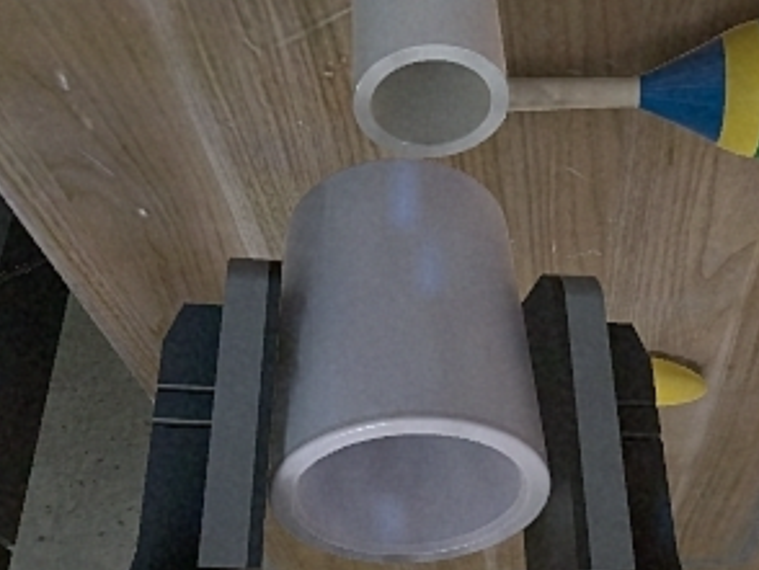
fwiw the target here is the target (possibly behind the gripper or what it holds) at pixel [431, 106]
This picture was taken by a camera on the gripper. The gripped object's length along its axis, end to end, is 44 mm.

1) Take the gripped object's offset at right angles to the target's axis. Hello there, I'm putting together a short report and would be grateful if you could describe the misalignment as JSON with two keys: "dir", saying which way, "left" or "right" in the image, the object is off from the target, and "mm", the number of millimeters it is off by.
{"dir": "left", "mm": 7}
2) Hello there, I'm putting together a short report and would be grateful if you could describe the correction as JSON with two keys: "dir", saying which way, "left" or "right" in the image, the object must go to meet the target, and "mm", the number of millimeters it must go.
{"dir": "right", "mm": 7}
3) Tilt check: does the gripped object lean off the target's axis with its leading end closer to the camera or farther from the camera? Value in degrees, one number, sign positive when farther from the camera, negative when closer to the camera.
8
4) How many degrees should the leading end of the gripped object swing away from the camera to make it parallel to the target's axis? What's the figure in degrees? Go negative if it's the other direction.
-8
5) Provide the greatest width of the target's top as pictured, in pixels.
158
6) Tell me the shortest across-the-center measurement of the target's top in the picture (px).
111
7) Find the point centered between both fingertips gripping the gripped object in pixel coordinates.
(407, 332)
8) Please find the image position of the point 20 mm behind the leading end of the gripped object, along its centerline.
(402, 344)
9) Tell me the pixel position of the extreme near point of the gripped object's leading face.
(389, 156)
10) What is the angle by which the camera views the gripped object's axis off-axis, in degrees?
45
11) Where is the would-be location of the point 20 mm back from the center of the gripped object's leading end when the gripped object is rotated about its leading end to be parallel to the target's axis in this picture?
(401, 355)
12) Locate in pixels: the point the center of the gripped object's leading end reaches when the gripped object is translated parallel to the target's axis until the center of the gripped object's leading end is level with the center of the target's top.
(391, 110)
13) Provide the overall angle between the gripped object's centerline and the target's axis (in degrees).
8
